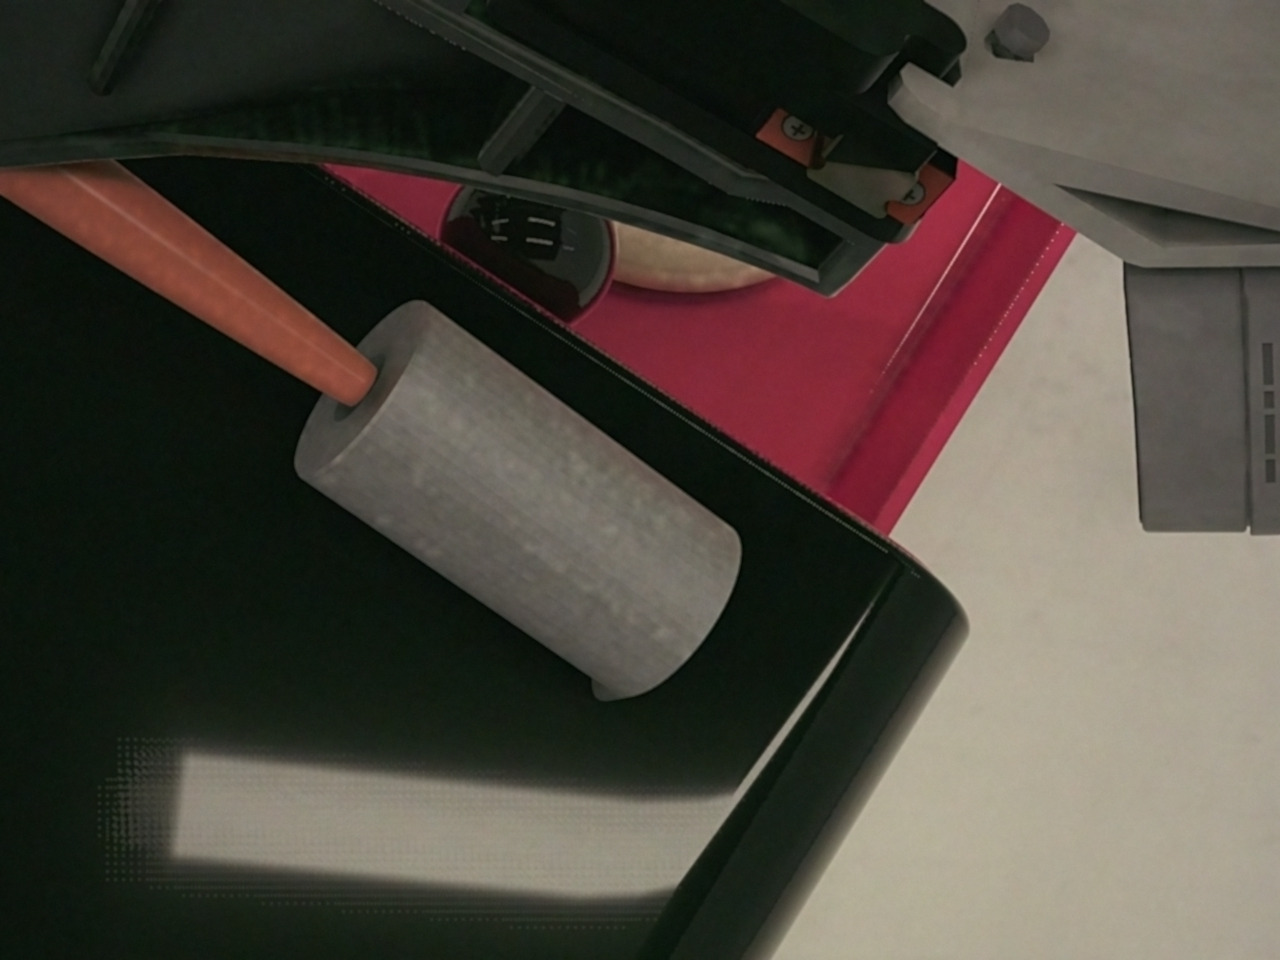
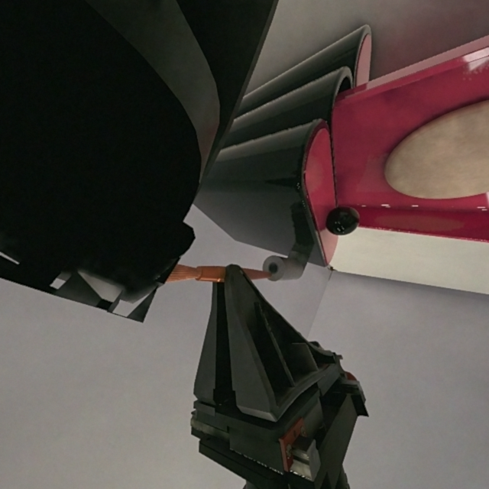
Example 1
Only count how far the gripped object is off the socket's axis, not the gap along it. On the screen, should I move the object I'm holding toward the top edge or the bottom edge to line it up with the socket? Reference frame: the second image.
top
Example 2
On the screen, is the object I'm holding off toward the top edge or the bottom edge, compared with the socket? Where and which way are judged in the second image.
bottom
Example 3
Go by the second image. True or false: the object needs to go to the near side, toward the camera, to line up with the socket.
True
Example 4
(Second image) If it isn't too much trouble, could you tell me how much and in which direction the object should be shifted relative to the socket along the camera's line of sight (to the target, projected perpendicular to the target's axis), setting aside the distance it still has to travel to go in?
3.5 mm toward the camera
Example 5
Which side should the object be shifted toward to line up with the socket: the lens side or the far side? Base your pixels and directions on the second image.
the lens side
